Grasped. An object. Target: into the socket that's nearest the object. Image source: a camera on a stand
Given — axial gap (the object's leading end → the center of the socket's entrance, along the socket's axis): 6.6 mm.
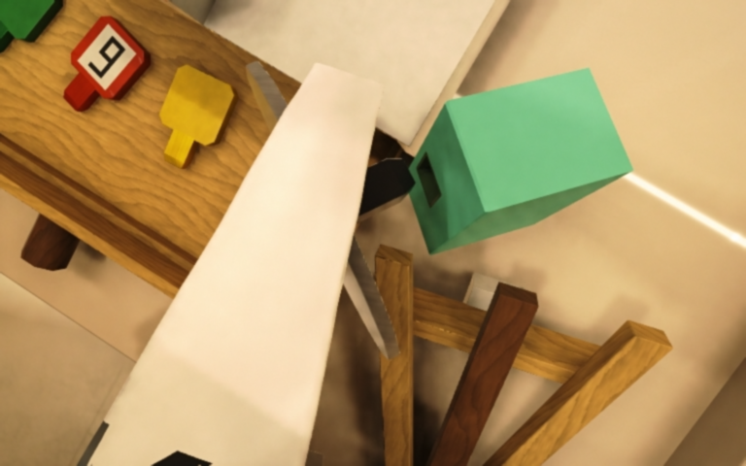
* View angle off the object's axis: 75.4 degrees
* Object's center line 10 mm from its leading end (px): (373, 191)
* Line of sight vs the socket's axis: 71.4 degrees
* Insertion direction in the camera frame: [0.95, -0.27, 0.19]
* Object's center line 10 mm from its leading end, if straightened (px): (370, 184)
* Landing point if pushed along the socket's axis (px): (431, 168)
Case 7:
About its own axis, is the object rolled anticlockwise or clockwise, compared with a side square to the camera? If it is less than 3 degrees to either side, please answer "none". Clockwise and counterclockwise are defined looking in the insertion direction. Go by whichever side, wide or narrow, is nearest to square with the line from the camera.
Anticlockwise
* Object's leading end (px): (407, 174)
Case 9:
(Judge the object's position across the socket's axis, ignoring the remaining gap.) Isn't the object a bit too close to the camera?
Yes
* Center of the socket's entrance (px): (428, 180)
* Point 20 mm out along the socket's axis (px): (357, 199)
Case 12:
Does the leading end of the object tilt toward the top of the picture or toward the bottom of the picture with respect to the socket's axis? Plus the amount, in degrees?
10.6 degrees up
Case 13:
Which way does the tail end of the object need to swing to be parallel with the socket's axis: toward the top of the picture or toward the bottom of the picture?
Up
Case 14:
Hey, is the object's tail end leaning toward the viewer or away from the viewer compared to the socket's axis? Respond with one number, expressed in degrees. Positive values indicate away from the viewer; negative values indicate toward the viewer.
1.8
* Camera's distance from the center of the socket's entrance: 13.1 cm
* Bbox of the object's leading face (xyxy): [398, 155, 417, 192]
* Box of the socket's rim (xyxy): [417, 155, 439, 204]
